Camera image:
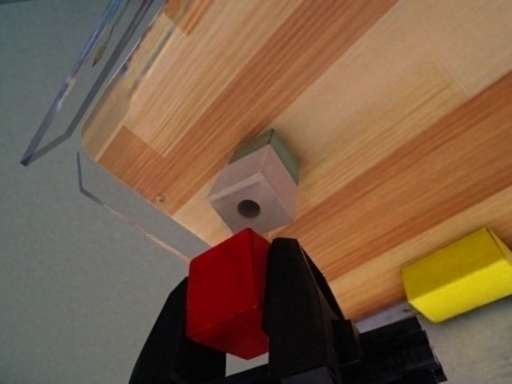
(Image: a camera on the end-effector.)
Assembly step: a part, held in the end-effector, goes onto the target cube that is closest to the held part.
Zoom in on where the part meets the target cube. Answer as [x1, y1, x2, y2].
[90, 60, 370, 340]
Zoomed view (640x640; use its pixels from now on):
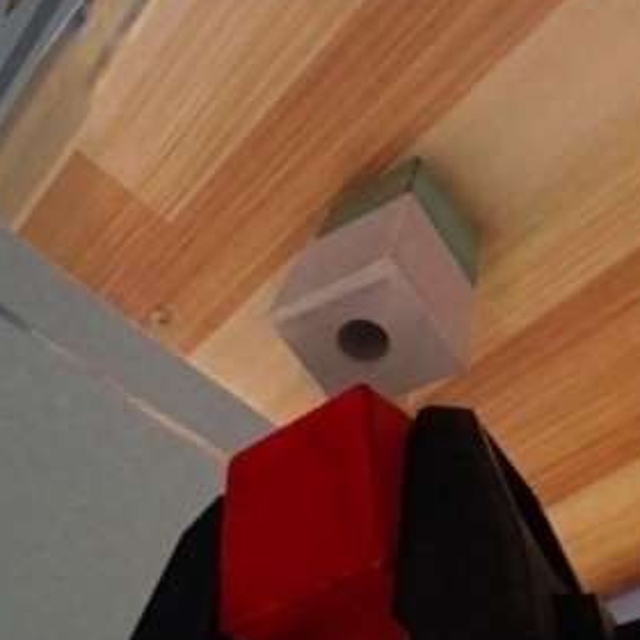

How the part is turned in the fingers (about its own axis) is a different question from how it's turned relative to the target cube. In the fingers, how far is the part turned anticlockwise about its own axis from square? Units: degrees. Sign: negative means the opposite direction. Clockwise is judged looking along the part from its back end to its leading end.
+6

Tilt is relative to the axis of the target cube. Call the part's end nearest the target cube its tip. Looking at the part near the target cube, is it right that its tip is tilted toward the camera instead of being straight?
Yes

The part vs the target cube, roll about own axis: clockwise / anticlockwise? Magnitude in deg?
anticlockwise, 5°

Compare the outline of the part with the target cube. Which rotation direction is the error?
Counterclockwise

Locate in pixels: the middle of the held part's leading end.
[354, 458]

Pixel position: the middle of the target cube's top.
[365, 345]

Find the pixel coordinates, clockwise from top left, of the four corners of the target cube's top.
[261, 318], [390, 256], [470, 372], [344, 420]

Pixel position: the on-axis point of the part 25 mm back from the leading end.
[365, 606]

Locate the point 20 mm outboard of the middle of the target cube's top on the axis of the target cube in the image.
[345, 414]

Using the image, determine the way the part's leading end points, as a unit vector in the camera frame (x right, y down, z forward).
[-0.09, -0.69, 0.72]

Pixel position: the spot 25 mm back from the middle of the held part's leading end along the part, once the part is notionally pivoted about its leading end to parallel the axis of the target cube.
[320, 588]
